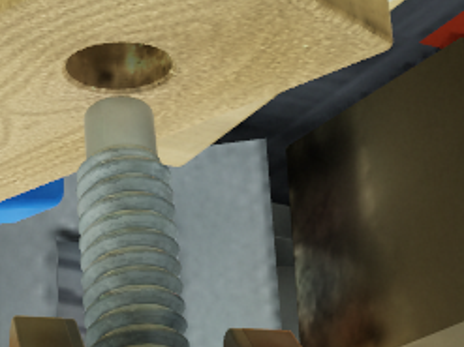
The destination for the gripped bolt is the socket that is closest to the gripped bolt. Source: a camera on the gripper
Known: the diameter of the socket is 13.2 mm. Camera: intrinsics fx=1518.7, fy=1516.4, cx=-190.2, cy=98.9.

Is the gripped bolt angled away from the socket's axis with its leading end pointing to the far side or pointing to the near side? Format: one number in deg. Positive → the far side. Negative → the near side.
+8

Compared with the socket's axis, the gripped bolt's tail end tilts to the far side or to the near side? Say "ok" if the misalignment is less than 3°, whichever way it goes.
near side

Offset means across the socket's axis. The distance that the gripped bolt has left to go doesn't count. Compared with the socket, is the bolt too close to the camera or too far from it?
Too close

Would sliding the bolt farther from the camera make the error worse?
No

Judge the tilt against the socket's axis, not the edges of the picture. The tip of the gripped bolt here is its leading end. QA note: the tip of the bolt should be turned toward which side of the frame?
Right

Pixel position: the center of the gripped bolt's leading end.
(118, 113)

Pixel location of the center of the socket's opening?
(118, 69)

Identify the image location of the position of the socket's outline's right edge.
(173, 67)

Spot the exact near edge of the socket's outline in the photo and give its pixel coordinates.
(118, 43)

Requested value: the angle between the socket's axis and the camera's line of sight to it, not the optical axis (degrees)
62°

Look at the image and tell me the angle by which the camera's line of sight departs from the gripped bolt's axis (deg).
56°

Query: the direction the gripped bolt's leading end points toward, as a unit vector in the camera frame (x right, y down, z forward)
[0.05, -0.82, 0.57]

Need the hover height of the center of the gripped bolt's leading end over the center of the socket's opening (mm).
7 mm

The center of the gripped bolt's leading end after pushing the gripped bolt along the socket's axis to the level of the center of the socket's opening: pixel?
(116, 62)
